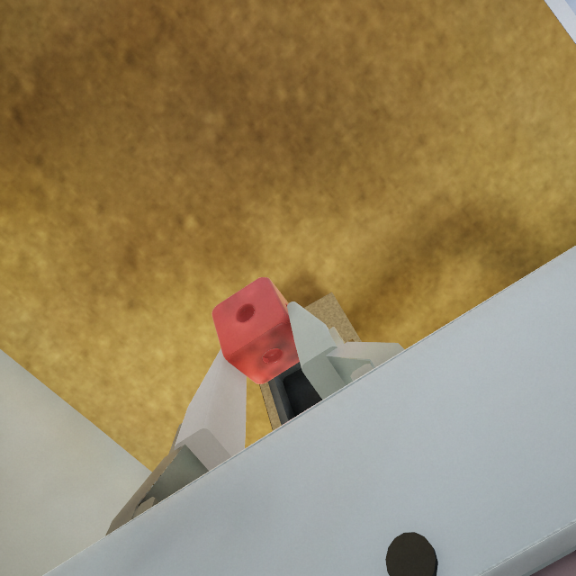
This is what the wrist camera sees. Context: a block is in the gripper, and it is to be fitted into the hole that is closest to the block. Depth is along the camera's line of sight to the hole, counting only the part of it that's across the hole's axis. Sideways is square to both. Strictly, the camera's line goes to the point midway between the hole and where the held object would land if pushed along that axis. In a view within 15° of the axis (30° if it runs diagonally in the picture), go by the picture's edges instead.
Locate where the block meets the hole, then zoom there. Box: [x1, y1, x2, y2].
[190, 300, 400, 510]
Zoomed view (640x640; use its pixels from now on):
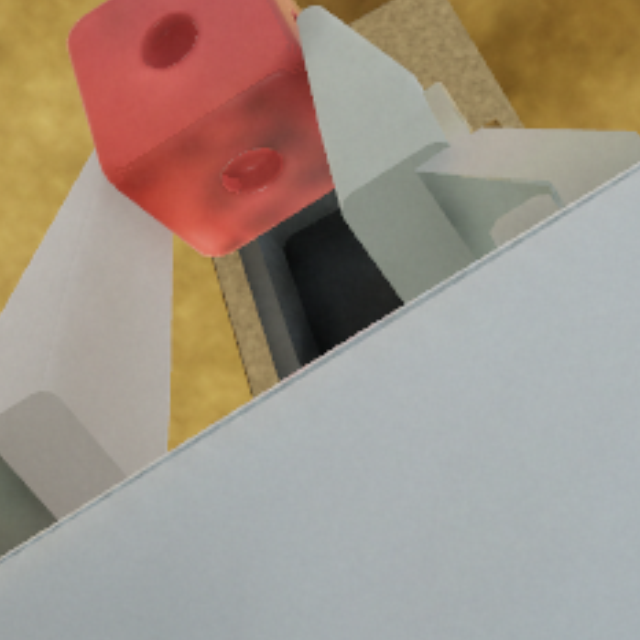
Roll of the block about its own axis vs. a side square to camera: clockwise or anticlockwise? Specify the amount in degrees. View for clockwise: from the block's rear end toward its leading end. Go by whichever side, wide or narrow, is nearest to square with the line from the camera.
16.3 degrees clockwise
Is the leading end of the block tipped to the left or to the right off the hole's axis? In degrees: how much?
1.3 degrees right
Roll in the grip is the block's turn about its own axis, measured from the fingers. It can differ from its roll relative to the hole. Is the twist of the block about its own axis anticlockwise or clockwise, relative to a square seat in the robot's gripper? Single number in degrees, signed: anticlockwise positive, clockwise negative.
-0.1
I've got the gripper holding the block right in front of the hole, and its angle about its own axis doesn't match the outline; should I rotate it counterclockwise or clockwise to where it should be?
Rotate it 2.9° clockwise.
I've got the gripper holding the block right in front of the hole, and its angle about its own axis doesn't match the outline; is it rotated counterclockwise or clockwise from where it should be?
It's rotated 2.9° counterclockwise from where it should be.
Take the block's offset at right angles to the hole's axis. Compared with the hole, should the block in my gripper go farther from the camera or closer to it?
It should go closer to the camera.
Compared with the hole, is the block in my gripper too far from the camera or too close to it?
It's too far from the camera.
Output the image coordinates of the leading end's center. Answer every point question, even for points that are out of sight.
(267, 141)
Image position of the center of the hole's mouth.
(358, 242)
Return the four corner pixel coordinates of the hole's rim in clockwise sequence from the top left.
(248, 210), (406, 123), (485, 280), (303, 377)
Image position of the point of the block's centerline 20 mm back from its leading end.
(210, 83)
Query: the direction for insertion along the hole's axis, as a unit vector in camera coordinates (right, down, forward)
[0.40, 0.58, 0.71]
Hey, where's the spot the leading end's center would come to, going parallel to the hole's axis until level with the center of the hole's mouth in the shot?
(344, 225)
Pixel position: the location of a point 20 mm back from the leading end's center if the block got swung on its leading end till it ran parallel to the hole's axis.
(213, 81)
